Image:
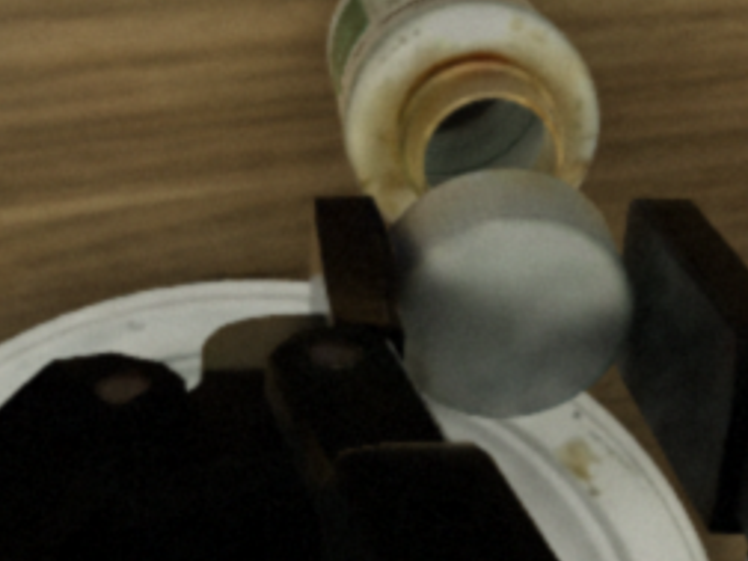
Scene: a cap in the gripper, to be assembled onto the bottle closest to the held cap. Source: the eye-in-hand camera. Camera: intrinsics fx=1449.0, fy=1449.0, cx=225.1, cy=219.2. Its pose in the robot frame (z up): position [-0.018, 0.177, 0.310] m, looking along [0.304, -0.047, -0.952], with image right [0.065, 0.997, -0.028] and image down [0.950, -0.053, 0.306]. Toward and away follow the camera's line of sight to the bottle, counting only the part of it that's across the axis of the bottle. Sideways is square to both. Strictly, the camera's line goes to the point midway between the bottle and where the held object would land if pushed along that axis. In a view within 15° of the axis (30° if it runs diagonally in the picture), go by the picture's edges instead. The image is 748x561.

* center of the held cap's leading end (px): (493,271)
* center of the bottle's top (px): (490,162)
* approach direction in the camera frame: [0.03, -0.31, 0.95]
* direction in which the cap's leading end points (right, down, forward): [-0.02, -0.48, 0.87]
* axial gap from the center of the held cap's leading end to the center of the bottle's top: 54 mm
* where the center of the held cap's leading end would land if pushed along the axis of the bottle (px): (440,150)

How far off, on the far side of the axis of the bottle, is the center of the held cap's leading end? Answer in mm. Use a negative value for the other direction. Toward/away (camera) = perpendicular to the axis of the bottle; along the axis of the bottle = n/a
-5

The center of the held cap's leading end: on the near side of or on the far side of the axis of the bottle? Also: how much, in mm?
5 mm to the near side

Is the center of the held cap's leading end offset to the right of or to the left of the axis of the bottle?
left

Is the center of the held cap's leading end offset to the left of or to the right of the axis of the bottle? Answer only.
left

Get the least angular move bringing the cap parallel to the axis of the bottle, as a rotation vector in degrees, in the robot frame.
[2, -11, 0]

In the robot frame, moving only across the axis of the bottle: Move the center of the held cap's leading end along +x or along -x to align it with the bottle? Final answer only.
+x

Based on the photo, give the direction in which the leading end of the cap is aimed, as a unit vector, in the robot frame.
[-0.20, -0.04, -0.98]

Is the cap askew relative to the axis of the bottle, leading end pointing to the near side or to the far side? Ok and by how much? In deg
11° to the near side

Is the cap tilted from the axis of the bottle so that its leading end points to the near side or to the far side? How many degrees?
11° to the near side
